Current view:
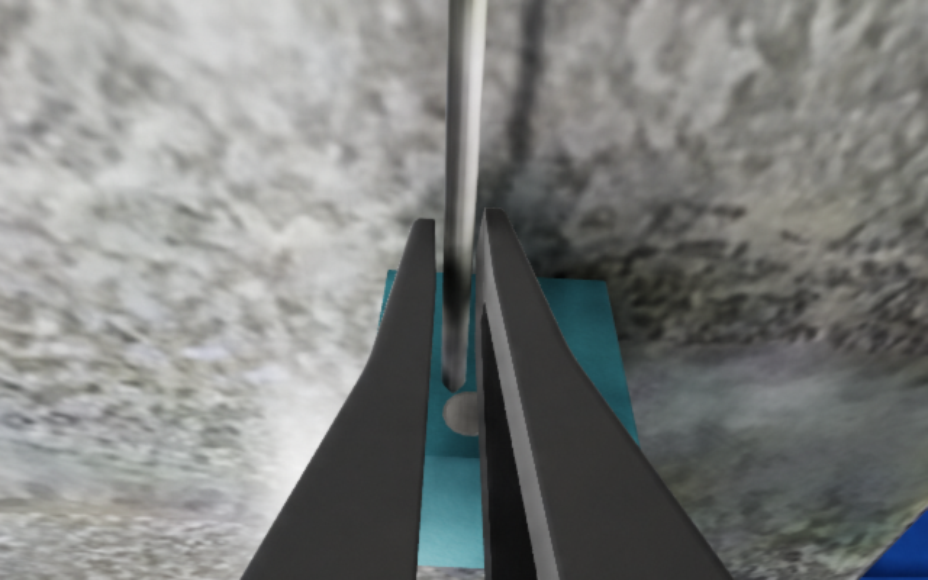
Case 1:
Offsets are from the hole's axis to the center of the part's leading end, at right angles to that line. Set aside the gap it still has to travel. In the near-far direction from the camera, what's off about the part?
It's too far from the camera.
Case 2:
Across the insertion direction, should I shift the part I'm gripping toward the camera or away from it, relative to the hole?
I should shift it toward the camera.
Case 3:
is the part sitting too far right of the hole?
no
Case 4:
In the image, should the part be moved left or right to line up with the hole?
Right
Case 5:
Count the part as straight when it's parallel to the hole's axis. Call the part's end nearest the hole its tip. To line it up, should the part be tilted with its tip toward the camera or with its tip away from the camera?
Tilt it 7° with its tip toward the camera.
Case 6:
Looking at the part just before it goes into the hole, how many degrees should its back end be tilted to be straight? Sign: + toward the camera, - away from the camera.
-7°
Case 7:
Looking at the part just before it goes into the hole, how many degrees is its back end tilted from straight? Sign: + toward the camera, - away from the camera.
+7°
